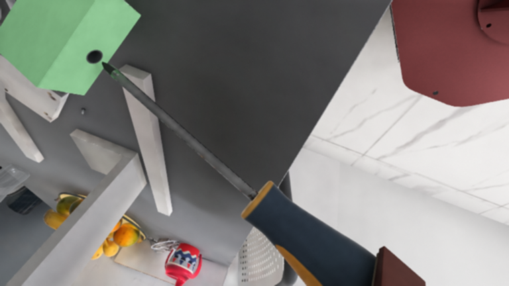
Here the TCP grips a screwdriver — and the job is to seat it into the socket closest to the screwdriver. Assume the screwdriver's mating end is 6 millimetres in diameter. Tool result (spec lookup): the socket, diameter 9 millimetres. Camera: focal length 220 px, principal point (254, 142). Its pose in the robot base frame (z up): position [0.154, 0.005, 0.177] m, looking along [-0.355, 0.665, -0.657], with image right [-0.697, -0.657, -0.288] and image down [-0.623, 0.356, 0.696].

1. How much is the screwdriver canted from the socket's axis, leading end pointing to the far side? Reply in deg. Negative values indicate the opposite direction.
+3.7
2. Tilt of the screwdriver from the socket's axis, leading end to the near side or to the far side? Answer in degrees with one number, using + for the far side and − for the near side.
+3.7
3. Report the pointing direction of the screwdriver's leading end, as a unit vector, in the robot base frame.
[0.89, 0.34, -0.30]
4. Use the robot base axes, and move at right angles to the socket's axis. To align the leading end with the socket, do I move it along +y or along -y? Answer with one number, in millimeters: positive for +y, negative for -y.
+0.4
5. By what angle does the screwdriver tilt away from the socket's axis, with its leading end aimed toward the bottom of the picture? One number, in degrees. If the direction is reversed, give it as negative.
+0.5
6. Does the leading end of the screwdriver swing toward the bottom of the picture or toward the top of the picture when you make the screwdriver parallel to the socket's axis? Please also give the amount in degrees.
0.5 deg up
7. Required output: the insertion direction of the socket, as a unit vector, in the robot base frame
[0.92, 0.29, -0.28]
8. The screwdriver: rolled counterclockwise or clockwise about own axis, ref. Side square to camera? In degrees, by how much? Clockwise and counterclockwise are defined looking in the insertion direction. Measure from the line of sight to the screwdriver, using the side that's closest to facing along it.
Unclear from this view: probably between 10.0 deg counterclockwise and 40.0 deg counterclockwise. I'd look again from closer, or from another side.
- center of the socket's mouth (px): (94, 56)
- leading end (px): (102, 62)
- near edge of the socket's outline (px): (90, 52)
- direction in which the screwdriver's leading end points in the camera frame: [-0.76, -0.64, 0.11]
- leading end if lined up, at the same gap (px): (101, 63)
